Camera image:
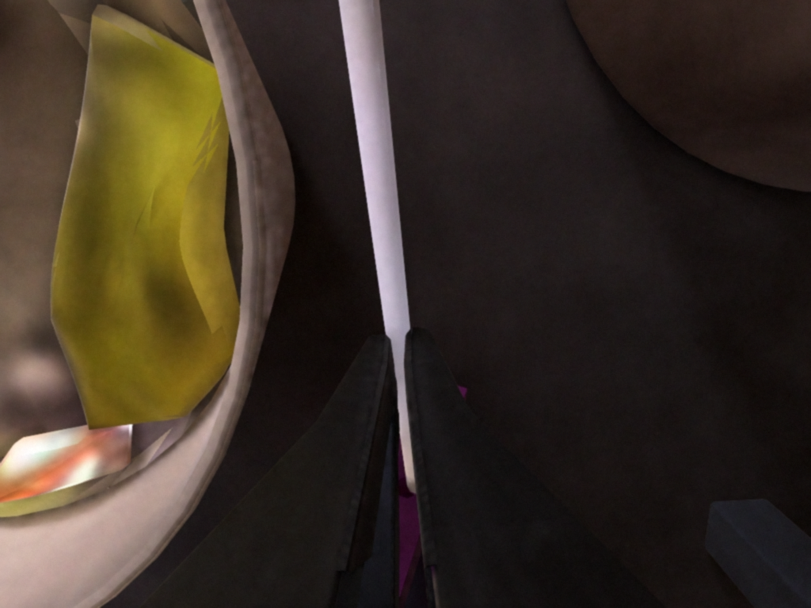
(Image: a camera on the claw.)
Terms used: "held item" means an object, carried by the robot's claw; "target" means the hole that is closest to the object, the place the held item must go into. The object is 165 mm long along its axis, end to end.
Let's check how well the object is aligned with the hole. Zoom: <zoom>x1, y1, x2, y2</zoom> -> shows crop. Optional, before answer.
<zoom>370, 450, 470, 550</zoom>
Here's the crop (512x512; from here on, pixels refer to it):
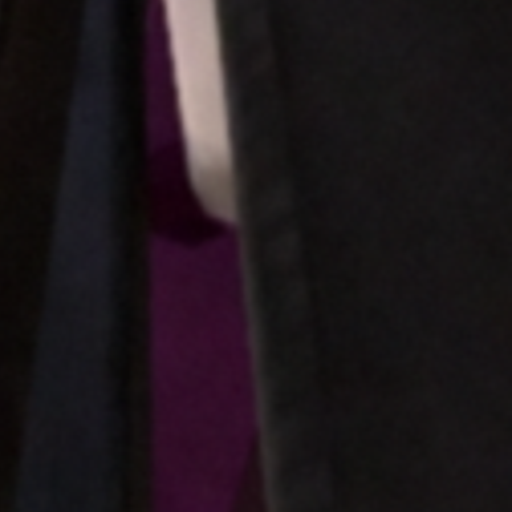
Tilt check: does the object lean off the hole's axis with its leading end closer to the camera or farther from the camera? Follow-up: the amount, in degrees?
Unclear from this view: somewhere between 26° closer and 5° farther. A closer look or another angle would help.
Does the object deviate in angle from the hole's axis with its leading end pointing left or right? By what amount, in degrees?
Can't tell exactly from this view: somewhere between 20° left and 11° right. I'd look again from closer, or from another side.
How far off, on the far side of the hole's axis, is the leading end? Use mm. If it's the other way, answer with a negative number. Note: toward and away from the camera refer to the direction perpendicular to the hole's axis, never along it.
-1
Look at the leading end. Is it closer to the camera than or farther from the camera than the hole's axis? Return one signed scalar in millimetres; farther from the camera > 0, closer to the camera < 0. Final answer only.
-1
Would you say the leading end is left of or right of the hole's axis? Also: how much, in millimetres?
Right, 3 mm
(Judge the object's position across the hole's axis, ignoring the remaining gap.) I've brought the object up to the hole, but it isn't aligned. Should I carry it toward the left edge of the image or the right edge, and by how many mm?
The left edge, 3 mm
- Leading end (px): (237, 184)
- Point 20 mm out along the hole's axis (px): (186, 66)
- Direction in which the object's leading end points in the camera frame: [0.06, 0.69, 0.72]
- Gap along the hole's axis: 4 mm
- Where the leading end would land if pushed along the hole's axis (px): (237, 208)
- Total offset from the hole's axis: 3 mm
